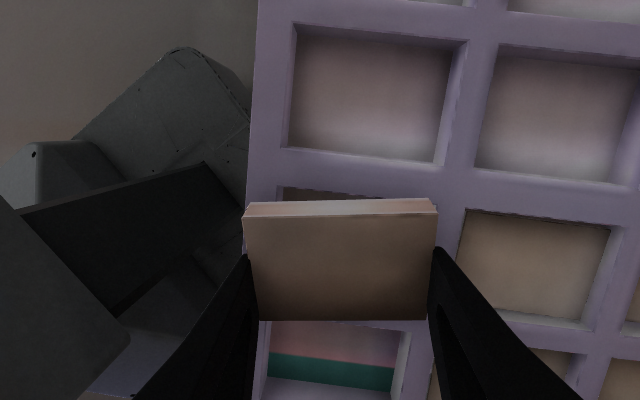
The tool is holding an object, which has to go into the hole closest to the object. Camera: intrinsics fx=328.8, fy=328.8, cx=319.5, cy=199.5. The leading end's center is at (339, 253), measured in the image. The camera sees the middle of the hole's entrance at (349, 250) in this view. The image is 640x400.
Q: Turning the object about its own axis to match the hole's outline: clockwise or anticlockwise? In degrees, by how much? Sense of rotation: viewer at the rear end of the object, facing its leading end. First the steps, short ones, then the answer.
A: Across its leading end, its midline runs from (257, 254) to (423, 251)
Matched to the hole, that would run from (256, 244) to (421, 262)
So it's rolled about 9° anticlockwise
Answer: 9 degrees clockwise

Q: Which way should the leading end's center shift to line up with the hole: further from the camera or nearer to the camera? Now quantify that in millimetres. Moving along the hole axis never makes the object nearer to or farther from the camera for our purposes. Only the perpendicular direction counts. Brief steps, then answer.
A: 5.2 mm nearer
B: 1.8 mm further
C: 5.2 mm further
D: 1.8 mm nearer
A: Leading end at (339, 253), hole at (349, 250)
Gap along the axis ≈ 15.7 mm
Pushed straight in, it lands at (339, 237)
Its miss has a component of 13.5 px nearer to the camera
Scale that way ≈ 2.61 px/mm
Offset = 13.5 / 2.61 = 5.2 mm
Answer: C

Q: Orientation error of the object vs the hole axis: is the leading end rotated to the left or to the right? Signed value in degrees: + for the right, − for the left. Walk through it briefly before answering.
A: Leading end at (339, 253)
10 mm back along its center line: (339, 273)
If it were straight, that would be at (339, 266)
The difference has a component of 0.6 px to the left
At about 3.49 px/mm, that's 0.6 / 3.49 = 0.2 mm
Its rear end leans asin(0.2 / 10) = 1° that way, so its leading end points to the right
Answer: 1

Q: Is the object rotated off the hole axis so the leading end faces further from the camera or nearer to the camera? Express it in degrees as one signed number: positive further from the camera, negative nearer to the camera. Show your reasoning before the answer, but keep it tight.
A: If it were straight, the object would be seen about 21° from end-on
It's seen about 34° from end-on
Its rear end leans 34 - 21 = 13° further from the camera, so its leading end points nearer to the camera
Answer: -13
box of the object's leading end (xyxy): [249, 197, 429, 299]
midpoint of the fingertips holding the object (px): (339, 261)
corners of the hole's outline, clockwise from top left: (277, 185), (437, 204), (417, 310), (268, 291)
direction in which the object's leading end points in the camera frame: [0.04, -0.43, 0.90]
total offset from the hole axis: 6.2 mm
